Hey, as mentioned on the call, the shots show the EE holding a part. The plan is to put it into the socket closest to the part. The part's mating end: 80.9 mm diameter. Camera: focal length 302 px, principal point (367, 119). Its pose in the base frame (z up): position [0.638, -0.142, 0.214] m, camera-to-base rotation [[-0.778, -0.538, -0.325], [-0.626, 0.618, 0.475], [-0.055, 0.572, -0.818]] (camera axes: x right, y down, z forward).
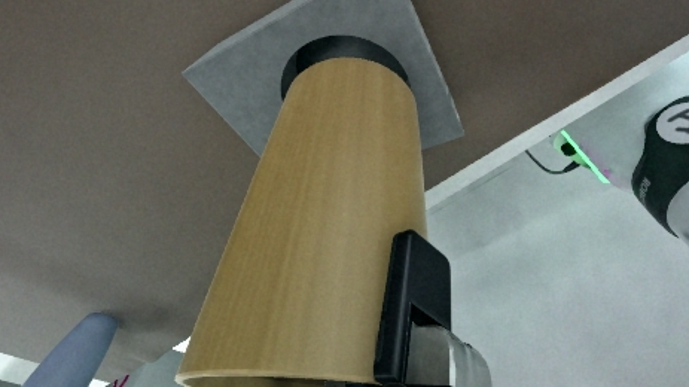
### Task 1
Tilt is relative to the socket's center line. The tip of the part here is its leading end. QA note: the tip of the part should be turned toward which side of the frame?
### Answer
Right

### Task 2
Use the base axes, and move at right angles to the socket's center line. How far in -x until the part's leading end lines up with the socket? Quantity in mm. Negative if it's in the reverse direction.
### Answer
-6

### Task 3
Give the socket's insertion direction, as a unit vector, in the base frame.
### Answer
[0.00, 0.00, -1.00]

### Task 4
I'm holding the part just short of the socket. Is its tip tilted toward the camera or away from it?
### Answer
Toward the camera.

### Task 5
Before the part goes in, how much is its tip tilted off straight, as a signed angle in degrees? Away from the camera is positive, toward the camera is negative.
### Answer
-7.5°

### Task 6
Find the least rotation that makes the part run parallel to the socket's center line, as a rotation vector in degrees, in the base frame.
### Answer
[6, 5, 0]

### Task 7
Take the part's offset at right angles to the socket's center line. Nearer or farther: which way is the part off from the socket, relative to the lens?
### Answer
Farther

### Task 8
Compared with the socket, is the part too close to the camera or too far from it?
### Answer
Too far

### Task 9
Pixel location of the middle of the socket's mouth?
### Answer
(345, 99)

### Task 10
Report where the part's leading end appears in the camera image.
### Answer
(351, 111)

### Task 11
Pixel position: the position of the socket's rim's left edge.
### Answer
(279, 86)

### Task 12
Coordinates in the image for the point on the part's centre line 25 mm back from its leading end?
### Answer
(347, 140)

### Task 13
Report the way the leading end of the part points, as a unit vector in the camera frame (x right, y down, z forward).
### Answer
[0.05, -0.68, 0.73]

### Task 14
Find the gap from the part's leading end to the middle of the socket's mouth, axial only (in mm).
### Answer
7

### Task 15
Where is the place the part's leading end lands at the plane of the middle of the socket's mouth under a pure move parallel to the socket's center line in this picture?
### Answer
(352, 106)
